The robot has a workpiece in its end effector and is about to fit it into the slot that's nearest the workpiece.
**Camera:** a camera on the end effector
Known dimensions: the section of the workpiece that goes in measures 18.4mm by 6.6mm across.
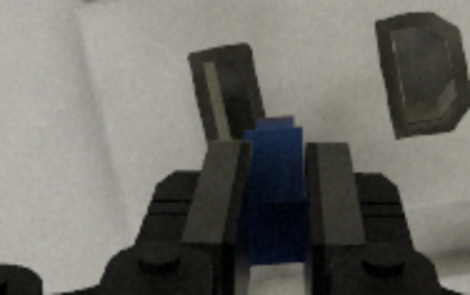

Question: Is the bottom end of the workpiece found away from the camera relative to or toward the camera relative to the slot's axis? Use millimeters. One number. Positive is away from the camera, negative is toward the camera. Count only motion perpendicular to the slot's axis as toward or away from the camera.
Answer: 2
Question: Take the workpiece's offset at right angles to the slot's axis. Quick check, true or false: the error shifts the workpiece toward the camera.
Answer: False
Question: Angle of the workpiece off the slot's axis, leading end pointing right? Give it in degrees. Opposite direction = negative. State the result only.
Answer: -4.1
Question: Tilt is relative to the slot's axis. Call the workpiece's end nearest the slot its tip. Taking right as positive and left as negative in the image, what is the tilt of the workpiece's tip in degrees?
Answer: -4.1°
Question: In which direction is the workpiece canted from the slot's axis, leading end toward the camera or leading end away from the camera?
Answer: Away
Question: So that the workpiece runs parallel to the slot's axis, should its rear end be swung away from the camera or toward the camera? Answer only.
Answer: Away
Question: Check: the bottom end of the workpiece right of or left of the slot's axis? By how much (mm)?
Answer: Right, 12 mm
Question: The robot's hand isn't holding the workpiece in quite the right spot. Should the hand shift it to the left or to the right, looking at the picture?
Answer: It should shift it to the left.
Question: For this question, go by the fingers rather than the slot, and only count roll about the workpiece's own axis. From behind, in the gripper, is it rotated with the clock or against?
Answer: against
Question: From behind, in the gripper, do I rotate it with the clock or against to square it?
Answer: with
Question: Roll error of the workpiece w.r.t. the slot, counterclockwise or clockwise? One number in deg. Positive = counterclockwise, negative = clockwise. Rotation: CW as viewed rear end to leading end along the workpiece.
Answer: -6.3
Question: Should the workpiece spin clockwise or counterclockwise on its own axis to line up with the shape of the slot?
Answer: Counterclockwise
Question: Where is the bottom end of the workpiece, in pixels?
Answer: [279, 166]
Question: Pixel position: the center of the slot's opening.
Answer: [231, 108]
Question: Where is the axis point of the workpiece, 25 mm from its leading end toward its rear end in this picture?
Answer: [277, 230]
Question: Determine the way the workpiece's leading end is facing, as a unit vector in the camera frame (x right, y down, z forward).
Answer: [-0.02, -0.17, 0.98]
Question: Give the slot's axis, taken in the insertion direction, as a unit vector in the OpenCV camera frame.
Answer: [0.06, -0.19, 0.98]
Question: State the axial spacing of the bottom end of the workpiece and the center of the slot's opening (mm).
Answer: 14 mm
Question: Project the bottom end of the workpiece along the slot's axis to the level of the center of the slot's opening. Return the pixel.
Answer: [286, 137]
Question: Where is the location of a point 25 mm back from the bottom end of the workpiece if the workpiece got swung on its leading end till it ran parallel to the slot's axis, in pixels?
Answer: [263, 232]
